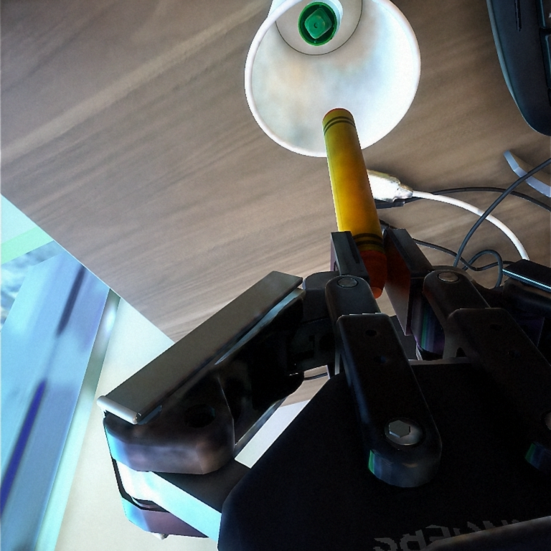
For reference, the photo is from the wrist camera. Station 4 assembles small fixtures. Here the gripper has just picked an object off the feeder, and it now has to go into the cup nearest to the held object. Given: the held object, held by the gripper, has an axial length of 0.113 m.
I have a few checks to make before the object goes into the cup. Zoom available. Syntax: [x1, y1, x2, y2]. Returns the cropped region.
[200, 0, 460, 260]
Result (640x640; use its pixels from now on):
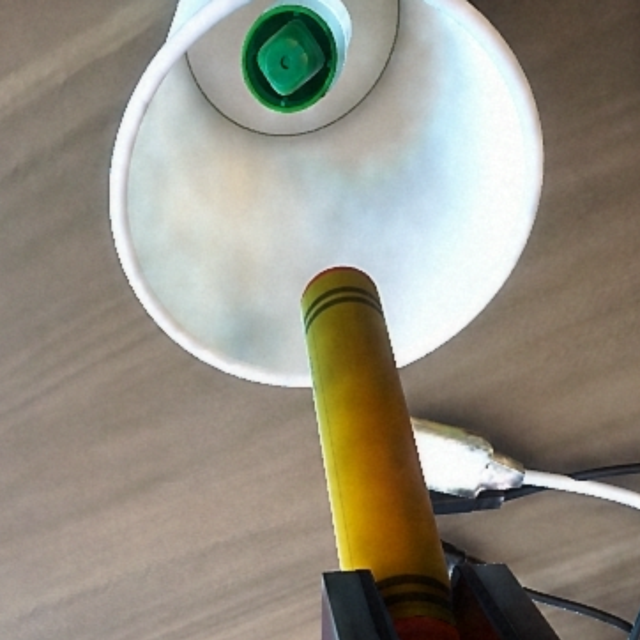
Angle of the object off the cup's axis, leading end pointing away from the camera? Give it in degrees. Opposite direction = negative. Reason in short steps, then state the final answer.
Leading end at (339, 300)
50 mm back along its center line: (368, 447)
If it were straight, that would be at (368, 451)
The difference has a component of 3.7 px nearer to the camera
At about 4.58 px/mm, that's 3.7 / 4.58 = 0.8 mm
Its tail end leans asin(0.8 / 50) = 1° that way, so its leading end points further from the camera
Answer: +1
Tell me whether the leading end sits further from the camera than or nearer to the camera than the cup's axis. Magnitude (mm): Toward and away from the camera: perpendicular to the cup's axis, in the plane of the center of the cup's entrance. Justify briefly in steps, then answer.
Leading end at (339, 300), cup at (323, 204)
Gap along the axis ≈ 18.0 mm
Pushed straight in, it lands at (330, 256)
Its miss has a component of 52.3 px further from the camera
Scale that way ≈ 4.45 px/mm
Offset = 52.3 / 4.45 = 11.8 mm
Answer: further, 11.8 mm
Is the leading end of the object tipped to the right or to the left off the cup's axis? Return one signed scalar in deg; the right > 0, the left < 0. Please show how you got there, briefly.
Leading end at (339, 300)
50 mm back along its center line: (368, 447)
If it were straight, that would be at (368, 451)
The difference has a component of 0.9 px to the right
At about 5.84 px/mm, that's 0.9 / 5.84 = 0.2 mm
Its tail end leans asin(0.2 / 50) = 0° that way
Answer: 0
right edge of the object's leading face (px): (377, 291)
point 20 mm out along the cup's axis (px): (332, 252)
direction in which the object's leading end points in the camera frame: [-0.01, -0.73, 0.68]
